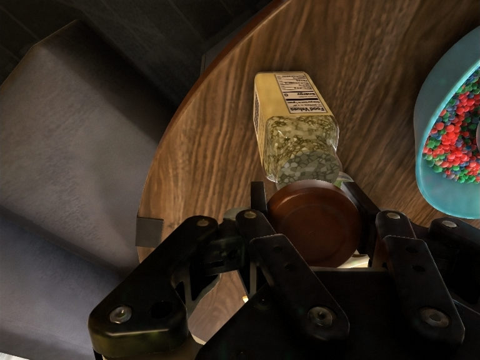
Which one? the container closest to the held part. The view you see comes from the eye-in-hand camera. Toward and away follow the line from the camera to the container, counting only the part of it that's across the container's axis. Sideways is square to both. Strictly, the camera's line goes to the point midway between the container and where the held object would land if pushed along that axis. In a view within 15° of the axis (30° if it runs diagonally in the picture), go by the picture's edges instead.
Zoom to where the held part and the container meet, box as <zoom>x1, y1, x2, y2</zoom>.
<zoom>220, 120, 420, 320</zoom>
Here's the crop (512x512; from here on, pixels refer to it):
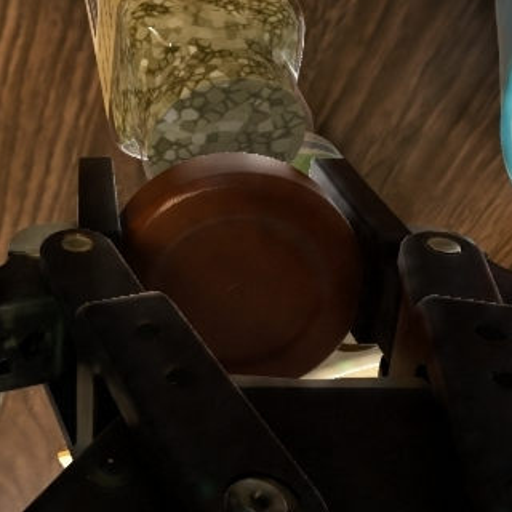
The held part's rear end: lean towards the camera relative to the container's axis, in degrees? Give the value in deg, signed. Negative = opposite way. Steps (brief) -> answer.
Leading end at [225, 262]
10 mm back along its center line: [234, 289]
If it were straight, that would be at [238, 304]
The difference has a component of 12.9 px towards the camera
At about 3.51 px/mm, that's 12.9 / 3.51 = 3.7 mm
Its rear end leans asin(3.7 / 10) = 22° that way, so its leading end points away from the camera
Answer: 22
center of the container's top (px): [227, 147]
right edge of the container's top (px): [313, 118]
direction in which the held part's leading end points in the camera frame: [0.04, -0.33, 0.94]
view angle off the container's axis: 43°
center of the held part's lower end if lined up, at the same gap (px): [264, 245]
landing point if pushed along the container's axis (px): [193, 163]
